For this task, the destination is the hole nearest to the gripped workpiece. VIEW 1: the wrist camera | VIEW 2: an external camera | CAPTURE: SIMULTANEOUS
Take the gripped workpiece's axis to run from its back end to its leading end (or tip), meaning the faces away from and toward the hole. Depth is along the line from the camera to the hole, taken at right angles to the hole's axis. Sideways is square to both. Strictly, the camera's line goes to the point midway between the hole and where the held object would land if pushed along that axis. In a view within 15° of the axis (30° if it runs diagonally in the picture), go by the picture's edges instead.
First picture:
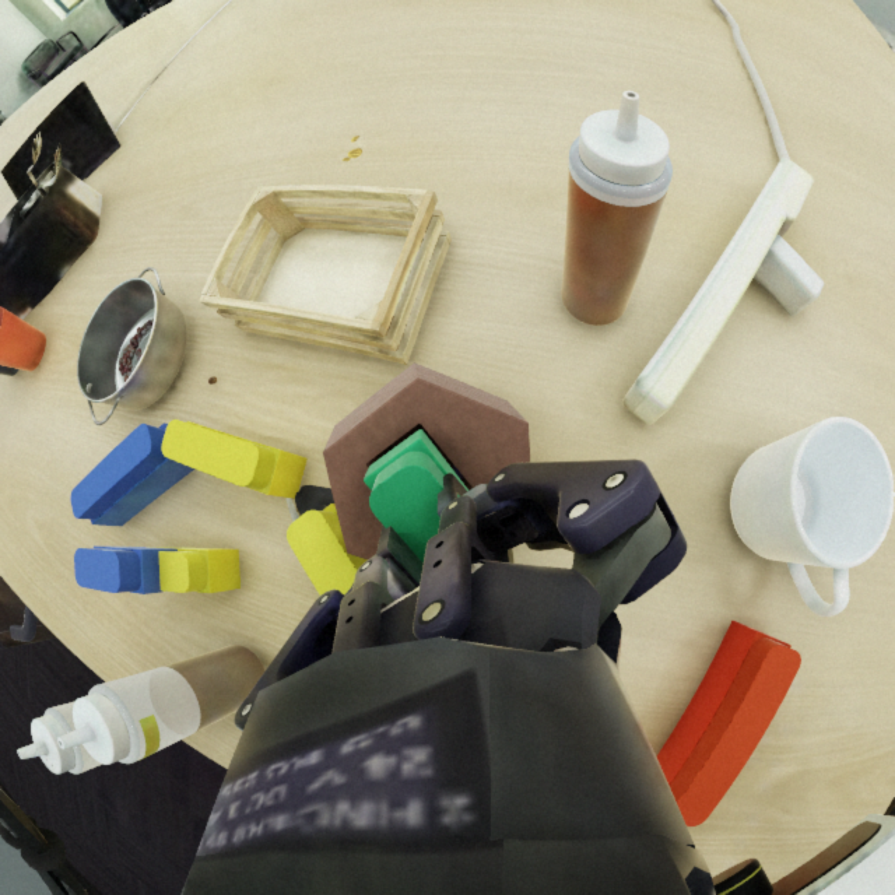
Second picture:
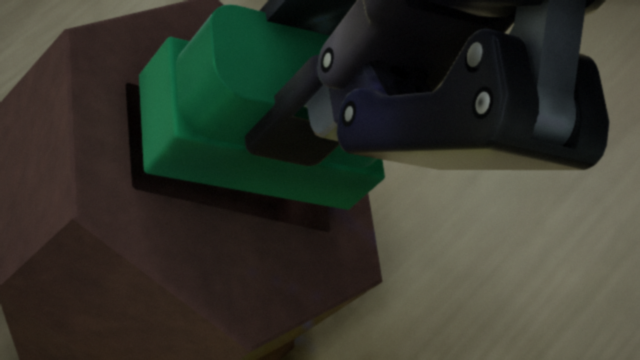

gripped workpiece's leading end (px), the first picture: (434, 499)
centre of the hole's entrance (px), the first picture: (433, 492)
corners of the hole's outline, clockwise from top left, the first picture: (365, 464), (419, 422), (497, 517), (445, 552)
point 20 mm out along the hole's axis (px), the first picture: (436, 511)
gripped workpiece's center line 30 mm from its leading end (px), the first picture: (435, 525)
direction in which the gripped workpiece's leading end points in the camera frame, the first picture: [-0.04, -0.26, 0.97]
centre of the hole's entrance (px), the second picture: (230, 159)
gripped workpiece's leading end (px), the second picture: (246, 142)
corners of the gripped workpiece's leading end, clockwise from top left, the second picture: (138, 72), (338, 116), (350, 210), (143, 173)
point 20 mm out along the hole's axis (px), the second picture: (271, 125)
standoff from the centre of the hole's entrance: 9.1 mm
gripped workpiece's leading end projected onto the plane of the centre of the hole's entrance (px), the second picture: (228, 158)
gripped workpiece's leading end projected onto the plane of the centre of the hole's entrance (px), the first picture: (433, 491)
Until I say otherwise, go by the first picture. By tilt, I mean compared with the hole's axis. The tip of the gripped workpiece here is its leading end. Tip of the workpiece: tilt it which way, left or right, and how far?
3° to the left
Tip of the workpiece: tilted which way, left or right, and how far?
3° to the right
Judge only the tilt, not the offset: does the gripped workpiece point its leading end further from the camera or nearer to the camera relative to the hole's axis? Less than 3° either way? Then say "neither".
further
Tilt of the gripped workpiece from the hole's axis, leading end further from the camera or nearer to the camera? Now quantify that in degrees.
further, 5°
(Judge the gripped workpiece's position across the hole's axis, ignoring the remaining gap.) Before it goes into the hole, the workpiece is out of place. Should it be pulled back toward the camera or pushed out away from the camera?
Pushed out
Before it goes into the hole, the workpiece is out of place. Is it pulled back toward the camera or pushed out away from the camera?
Pulled back
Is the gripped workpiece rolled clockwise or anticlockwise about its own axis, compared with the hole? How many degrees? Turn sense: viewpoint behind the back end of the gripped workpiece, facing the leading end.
clockwise, 1°
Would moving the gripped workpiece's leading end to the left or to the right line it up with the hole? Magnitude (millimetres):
0.0 mm
